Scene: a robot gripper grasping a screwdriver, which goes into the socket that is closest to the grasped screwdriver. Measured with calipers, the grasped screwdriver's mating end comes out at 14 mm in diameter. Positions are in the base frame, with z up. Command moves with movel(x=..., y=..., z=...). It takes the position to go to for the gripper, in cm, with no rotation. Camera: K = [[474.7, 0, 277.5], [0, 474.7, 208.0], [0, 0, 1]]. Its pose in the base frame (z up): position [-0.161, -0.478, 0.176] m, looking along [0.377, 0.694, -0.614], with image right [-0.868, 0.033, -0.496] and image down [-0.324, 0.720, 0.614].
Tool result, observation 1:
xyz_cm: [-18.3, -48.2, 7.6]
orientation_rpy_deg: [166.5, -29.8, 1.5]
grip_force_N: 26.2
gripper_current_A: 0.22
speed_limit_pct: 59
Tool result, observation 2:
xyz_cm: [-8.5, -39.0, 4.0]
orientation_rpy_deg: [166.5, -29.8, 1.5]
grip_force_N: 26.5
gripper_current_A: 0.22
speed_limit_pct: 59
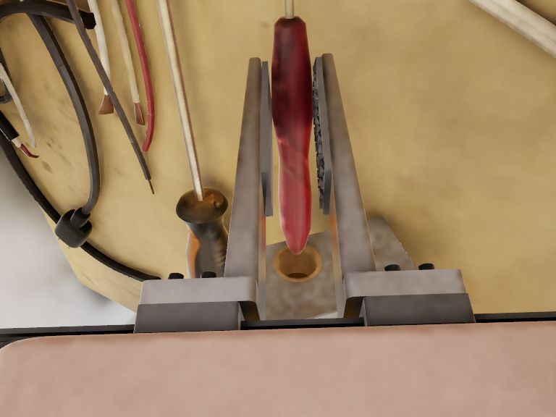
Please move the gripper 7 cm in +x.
movel(x=-1.5, y=-39.0, z=4.0)

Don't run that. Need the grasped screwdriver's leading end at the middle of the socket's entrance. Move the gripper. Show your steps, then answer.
Now at [-8.5, -39.0, 4.0]
Move by [-0.1, 0.5, 0.2]
x: -8.5 - 0.1 = -8.6
y: -39.0 + 0.5 = -38.5
z: 4.0 + 0.2 = 4.2
Answer: movel(x=-8.6, y=-38.5, z=4.2)
